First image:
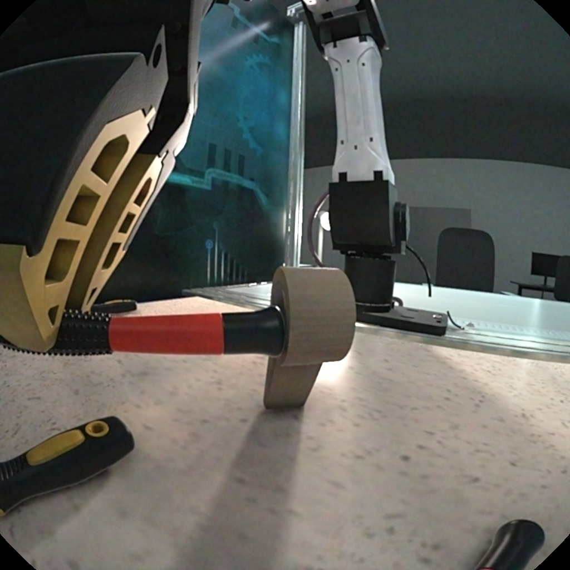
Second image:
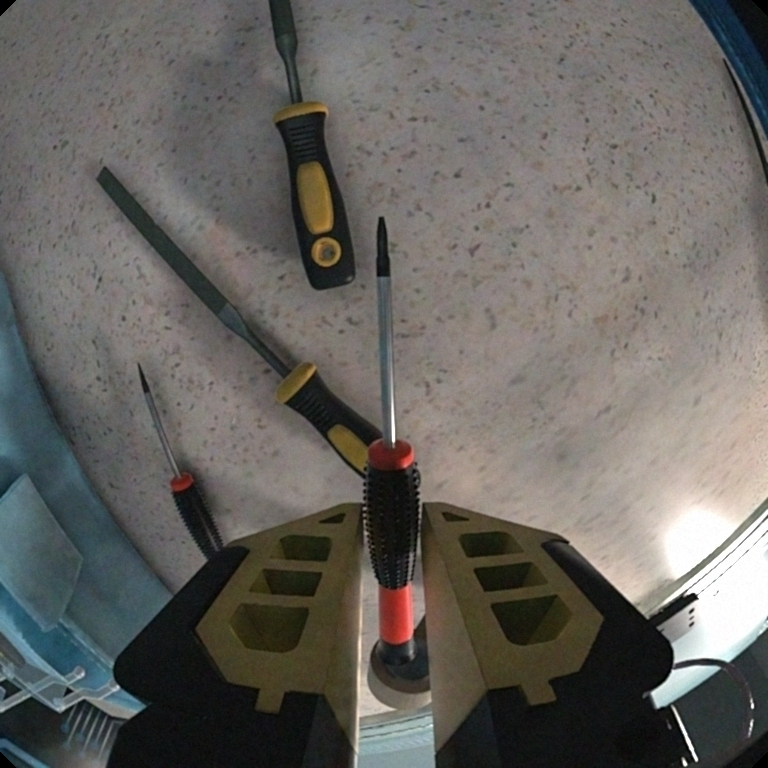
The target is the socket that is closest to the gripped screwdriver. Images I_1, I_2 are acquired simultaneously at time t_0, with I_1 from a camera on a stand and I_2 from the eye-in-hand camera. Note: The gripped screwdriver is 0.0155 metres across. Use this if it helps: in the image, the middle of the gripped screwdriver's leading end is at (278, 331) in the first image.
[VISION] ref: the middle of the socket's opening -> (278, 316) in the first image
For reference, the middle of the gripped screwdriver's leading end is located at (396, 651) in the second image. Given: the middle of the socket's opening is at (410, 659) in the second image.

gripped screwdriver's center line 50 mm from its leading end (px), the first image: (109, 334)
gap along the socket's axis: 1 mm
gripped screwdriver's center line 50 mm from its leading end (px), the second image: (394, 574)
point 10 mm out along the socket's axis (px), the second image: (414, 648)
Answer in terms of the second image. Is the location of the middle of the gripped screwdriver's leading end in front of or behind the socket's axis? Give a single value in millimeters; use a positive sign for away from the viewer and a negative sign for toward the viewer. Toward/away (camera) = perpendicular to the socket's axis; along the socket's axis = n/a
2
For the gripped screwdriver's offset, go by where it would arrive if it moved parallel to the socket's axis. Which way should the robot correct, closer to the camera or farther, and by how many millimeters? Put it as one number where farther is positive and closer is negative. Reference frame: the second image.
-2 mm
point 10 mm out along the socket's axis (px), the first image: (246, 316)
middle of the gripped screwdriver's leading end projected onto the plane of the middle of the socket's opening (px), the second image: (396, 652)
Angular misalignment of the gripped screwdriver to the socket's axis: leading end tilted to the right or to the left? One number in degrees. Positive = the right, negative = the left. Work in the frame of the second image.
7
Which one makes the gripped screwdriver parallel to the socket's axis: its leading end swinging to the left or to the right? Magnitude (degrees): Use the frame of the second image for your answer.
left, 7°
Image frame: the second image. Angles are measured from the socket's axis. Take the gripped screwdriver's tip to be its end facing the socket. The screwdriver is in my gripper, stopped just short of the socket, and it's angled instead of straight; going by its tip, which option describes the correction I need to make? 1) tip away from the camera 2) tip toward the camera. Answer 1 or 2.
2
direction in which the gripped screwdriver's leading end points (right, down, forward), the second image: [0.04, 0.94, 0.34]
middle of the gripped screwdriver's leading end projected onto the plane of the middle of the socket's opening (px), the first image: (281, 331)
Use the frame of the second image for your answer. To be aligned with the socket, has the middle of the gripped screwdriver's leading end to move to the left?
no
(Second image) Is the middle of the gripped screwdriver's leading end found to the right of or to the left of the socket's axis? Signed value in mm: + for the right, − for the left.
-6
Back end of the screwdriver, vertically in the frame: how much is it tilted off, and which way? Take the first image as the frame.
2°, down
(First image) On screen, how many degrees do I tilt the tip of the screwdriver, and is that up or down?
2°, down
